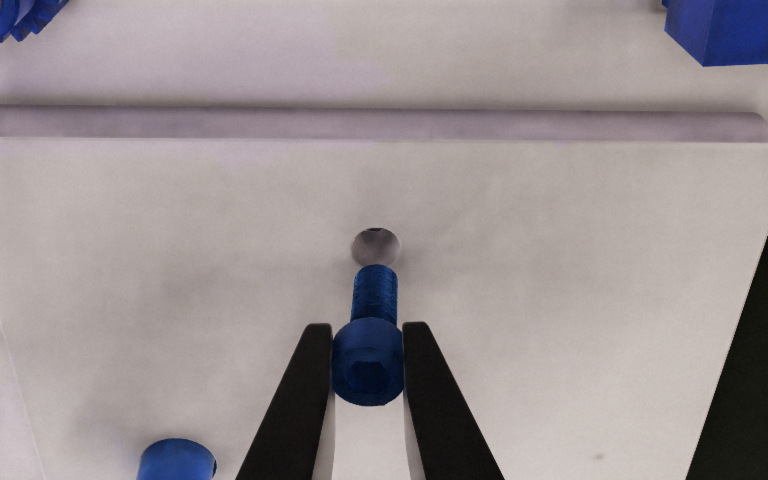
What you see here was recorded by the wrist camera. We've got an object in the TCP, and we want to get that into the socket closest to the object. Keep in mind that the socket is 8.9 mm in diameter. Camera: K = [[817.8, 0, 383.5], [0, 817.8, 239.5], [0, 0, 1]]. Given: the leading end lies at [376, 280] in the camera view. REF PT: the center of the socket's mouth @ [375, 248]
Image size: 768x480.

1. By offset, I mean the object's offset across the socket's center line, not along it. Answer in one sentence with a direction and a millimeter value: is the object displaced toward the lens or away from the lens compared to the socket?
It is displaced 4.3 mm away from the lens.
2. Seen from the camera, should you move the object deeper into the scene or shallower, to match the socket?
Shallower
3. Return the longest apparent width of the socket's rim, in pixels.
47
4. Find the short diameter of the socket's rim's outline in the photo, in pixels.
39
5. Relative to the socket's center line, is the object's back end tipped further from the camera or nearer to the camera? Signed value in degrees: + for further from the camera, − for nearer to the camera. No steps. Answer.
-2
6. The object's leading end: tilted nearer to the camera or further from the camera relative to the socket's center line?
further
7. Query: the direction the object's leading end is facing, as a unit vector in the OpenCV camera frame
[0.04, -0.51, 0.86]
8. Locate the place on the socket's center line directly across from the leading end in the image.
[376, 261]
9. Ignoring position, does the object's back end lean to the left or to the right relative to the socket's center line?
left
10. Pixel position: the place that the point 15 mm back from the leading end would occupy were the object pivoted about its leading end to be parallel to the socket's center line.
[379, 330]
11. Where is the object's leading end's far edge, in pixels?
[377, 299]
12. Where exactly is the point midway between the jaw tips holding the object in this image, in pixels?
[361, 337]
